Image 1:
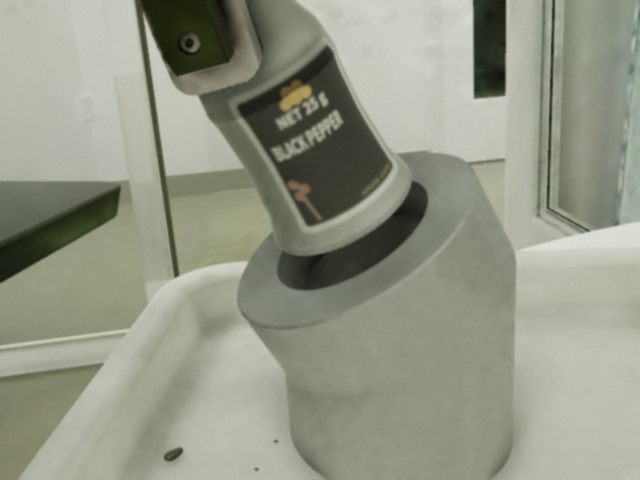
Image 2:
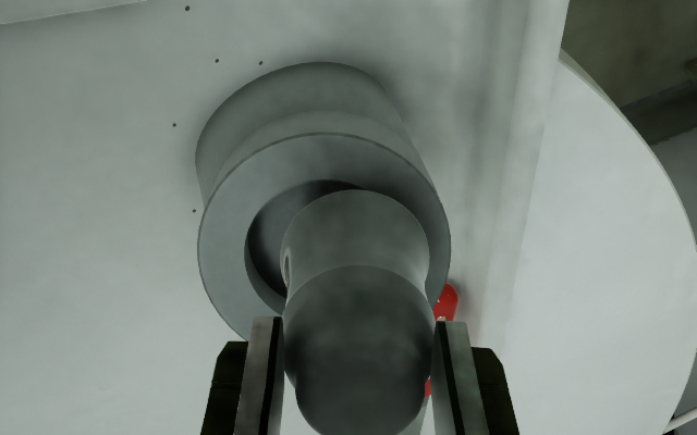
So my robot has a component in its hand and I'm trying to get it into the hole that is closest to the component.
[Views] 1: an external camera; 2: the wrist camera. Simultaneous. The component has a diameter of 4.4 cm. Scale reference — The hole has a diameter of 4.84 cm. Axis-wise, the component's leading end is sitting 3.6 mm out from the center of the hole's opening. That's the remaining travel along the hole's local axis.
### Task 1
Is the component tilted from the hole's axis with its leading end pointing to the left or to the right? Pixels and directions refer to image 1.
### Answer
left
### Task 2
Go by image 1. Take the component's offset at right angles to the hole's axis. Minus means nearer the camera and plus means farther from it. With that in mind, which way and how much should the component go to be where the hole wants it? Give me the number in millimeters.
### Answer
-9 mm
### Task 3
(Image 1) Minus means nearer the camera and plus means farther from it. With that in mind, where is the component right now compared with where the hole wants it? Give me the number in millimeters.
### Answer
+9 mm
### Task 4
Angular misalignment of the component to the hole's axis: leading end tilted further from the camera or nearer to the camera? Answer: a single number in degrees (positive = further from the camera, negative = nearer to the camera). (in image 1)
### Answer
2.0
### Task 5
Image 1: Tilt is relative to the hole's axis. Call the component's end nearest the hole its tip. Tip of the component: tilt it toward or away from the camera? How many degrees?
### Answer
Toward, 2.0°
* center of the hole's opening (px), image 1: (350, 231)
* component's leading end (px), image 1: (343, 207)
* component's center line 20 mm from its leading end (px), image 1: (311, 152)
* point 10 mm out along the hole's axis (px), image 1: (333, 204)
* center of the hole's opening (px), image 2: (324, 255)
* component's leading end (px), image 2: (354, 257)
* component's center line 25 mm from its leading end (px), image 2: (356, 298)
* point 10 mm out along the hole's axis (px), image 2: (325, 269)
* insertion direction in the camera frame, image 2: [-0.03, -0.36, 0.93]
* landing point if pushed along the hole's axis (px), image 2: (354, 252)
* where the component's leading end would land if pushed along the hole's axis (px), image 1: (349, 217)
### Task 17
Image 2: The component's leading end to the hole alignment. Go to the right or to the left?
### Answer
left
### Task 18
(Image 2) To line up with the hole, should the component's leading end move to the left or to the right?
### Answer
left
